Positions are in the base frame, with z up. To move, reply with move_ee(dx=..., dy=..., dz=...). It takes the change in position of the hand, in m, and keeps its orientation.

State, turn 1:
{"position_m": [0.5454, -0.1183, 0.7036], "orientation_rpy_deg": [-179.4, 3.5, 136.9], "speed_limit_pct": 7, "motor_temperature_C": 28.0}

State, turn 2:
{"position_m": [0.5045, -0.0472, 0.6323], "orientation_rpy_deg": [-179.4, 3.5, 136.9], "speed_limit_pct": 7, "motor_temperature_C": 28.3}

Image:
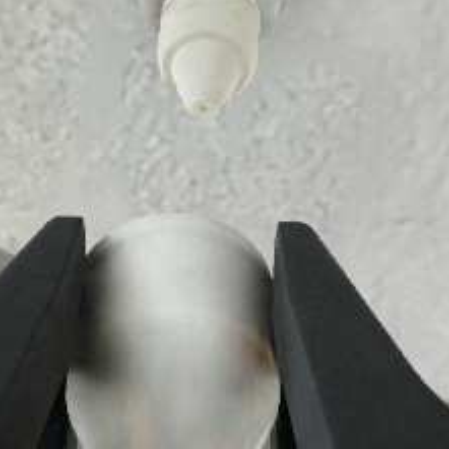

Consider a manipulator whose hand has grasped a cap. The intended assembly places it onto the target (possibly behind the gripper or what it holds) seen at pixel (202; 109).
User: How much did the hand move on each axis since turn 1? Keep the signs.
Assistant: [-0.0409, 0.0711, -0.0713]
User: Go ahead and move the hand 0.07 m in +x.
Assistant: move_ee(dx=0.0700, dy=0.0000, dz=0.0000)
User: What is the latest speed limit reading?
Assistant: 7%
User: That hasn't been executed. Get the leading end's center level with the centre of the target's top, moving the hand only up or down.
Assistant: move_ee(dx=0.0000, dy=0.0000, dz=-0.0355)
